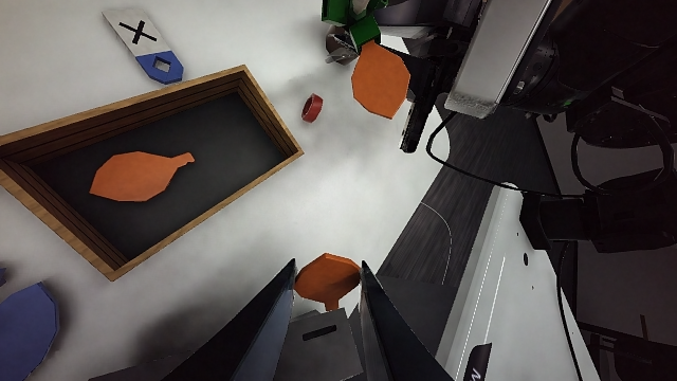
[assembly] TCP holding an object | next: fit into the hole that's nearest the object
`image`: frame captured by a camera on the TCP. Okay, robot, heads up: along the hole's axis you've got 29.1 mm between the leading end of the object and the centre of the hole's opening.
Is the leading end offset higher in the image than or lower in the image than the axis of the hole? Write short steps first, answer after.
Leading end at (332, 307), hole at (320, 332)
Gap along the axis ≈ 29.1 mm
Pushed straight in, it lands at (323, 322)
Its miss has a component of 10.3 px toward the top of the picture
Scale that way ≈ 1.73 px/mm
Offset = 10.3 / 1.73 = 6.0 mm
So: Higher

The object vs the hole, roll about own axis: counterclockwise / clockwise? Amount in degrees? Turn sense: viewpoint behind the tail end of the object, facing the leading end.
Clockwise, 7°

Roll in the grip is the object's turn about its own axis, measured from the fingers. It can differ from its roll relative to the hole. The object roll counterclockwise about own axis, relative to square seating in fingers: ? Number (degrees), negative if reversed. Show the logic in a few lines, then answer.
Across its leading end, its midline runs from (325, 309) to (338, 306)
Square in the fingers, that would run from (325, 307) to (338, 307)
So it's rolled about 12° counterclockwise
So: 12

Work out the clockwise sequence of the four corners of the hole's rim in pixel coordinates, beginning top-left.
(302, 334), (335, 324), (337, 330), (303, 341)

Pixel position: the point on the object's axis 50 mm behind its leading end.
(326, 264)

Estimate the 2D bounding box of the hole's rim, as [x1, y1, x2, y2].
[302, 324, 337, 341]

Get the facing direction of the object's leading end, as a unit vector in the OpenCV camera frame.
[0.03, 0.75, 0.66]

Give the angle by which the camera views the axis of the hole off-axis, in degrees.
16°

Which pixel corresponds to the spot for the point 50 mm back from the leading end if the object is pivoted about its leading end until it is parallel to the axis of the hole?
(356, 268)
